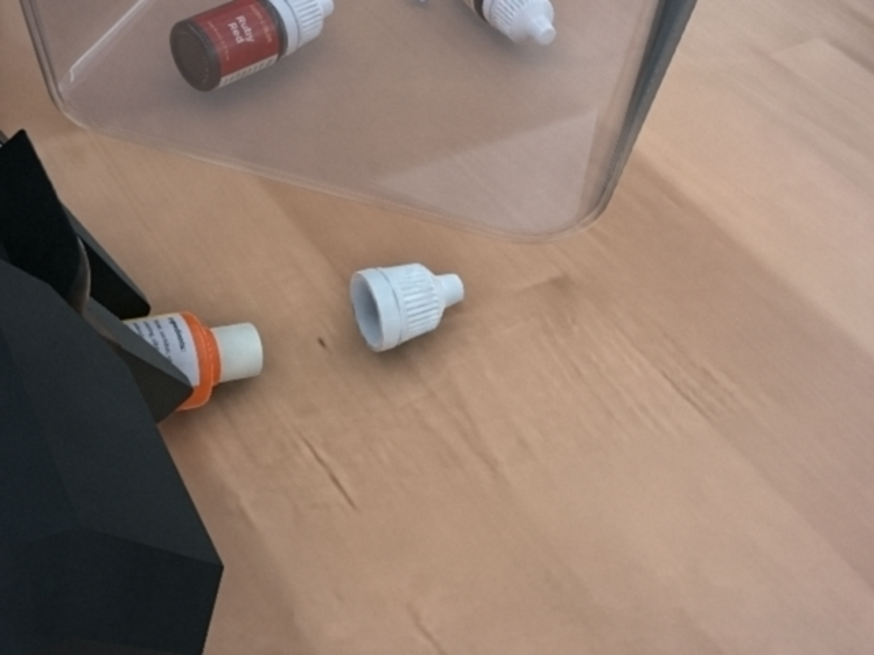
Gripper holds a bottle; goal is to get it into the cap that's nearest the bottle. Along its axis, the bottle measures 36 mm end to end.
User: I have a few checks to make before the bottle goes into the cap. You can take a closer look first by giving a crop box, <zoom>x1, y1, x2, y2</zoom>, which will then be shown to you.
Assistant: <zoom>80, 100, 440, 460</zoom>
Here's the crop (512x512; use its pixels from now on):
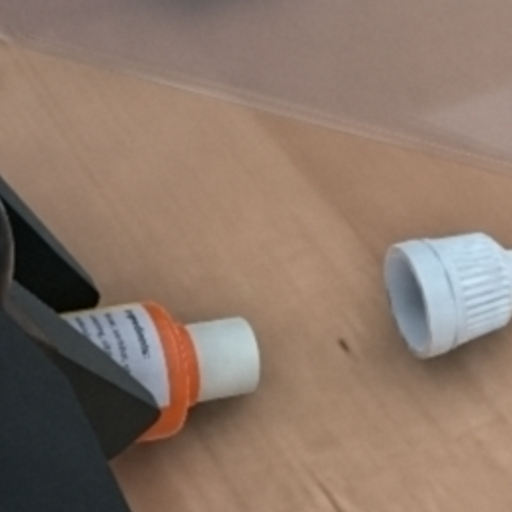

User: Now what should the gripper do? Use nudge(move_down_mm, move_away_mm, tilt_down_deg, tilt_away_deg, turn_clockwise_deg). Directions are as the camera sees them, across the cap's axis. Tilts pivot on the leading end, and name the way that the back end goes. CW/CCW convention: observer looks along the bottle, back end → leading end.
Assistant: nudge(-1.0, -3.4, 6, 9, 0)

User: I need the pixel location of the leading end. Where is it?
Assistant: (244, 354)

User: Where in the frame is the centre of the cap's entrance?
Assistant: (406, 302)

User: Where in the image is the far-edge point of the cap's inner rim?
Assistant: (392, 306)

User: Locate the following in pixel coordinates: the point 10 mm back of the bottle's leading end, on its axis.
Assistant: (176, 365)

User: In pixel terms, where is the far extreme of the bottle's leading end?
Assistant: (231, 357)

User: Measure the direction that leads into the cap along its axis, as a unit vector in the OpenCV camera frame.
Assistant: [0.89, -0.26, 0.37]

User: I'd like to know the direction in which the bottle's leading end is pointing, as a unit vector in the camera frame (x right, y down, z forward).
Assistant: [0.85, -0.15, 0.51]

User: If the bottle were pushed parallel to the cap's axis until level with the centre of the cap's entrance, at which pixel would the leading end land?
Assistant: (401, 311)

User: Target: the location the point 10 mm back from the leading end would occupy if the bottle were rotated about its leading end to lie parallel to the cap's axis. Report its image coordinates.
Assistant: (175, 373)

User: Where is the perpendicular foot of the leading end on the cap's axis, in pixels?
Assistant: (247, 346)
